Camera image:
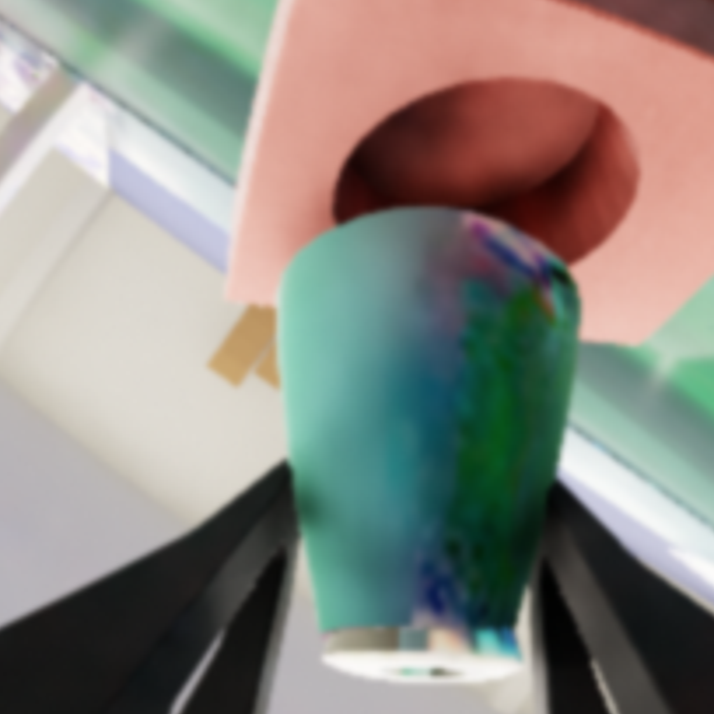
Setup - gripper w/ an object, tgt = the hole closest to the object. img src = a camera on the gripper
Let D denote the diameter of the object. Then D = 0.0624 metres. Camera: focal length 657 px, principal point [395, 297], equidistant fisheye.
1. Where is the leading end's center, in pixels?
[428, 306]
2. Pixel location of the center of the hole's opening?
[490, 203]
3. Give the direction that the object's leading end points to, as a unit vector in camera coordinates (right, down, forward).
[0.06, -0.77, 0.64]
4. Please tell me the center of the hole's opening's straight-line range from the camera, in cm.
13.5 cm
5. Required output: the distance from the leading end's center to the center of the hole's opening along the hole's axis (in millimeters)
14 mm
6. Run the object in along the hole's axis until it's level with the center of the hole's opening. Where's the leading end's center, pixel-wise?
[421, 255]
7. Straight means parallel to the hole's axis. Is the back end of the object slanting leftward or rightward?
It slants leftward.
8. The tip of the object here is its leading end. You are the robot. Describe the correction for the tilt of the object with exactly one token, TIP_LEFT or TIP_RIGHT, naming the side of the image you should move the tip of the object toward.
TIP_LEFT
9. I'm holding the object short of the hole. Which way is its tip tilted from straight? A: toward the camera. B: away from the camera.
B
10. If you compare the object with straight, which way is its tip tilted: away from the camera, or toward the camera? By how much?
Away from the camera, 6.3 degrees
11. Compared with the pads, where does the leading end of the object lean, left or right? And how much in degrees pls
left, 1.0 deg
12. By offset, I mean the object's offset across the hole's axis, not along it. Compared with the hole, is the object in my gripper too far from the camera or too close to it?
It's too far from the camera.
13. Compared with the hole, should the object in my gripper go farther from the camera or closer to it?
It should go closer to the camera.
